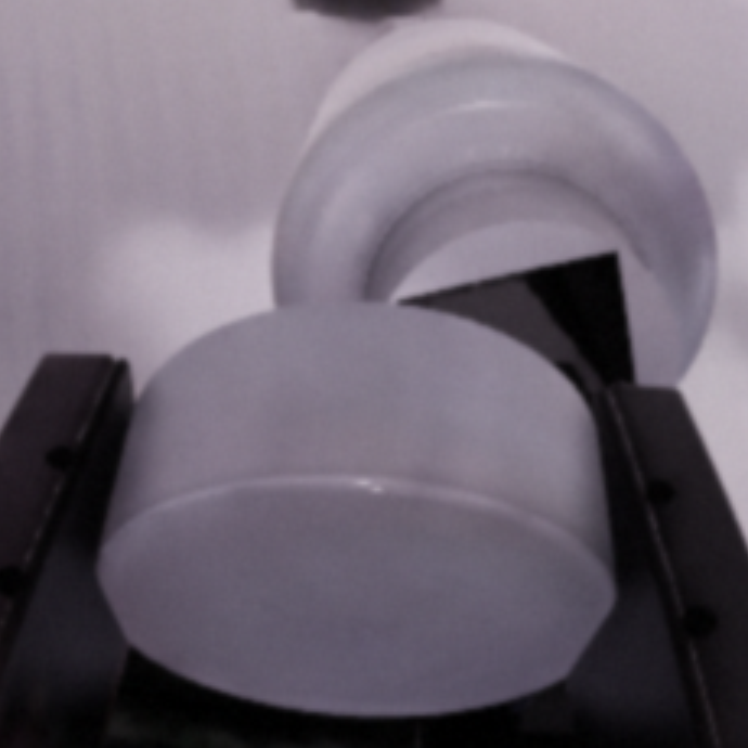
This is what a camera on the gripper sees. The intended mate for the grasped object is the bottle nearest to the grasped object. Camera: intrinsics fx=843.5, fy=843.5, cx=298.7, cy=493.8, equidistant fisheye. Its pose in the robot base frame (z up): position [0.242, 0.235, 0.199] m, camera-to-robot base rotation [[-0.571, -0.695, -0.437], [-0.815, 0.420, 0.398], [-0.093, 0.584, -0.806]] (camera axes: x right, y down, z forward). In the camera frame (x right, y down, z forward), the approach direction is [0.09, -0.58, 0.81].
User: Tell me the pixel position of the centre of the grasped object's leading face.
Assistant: (363, 474)

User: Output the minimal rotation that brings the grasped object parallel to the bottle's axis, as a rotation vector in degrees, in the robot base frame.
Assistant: [12, 17, 0]

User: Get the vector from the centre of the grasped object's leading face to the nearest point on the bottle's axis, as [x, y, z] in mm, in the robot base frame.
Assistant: [-6.5, -14.4, 0.0]

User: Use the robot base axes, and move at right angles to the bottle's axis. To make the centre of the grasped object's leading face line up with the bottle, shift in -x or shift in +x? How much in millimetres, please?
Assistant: 6.5 mm -x

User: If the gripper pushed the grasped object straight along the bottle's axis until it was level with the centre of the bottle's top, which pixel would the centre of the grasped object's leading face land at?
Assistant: (367, 390)

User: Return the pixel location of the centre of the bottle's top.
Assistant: (528, 373)

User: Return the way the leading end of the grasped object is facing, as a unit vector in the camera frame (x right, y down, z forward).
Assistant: [0.09, -0.83, 0.55]

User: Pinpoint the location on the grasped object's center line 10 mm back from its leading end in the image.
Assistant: (356, 580)

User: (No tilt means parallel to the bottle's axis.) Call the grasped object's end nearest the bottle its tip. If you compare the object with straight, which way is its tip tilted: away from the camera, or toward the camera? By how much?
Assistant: Toward the camera, 20 degrees

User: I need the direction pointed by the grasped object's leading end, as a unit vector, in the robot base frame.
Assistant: [0.28, -0.20, -0.94]

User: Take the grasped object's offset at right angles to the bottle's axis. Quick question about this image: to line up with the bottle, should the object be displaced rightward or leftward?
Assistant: It should be displaced rightward.

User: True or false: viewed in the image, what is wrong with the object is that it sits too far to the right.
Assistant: False

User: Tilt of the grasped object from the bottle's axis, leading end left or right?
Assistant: Right

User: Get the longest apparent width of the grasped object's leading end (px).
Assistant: 470

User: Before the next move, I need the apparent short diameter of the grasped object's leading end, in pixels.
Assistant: 281

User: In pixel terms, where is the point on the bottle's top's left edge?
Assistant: (370, 391)

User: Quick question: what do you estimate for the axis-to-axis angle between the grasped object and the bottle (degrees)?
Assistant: 20
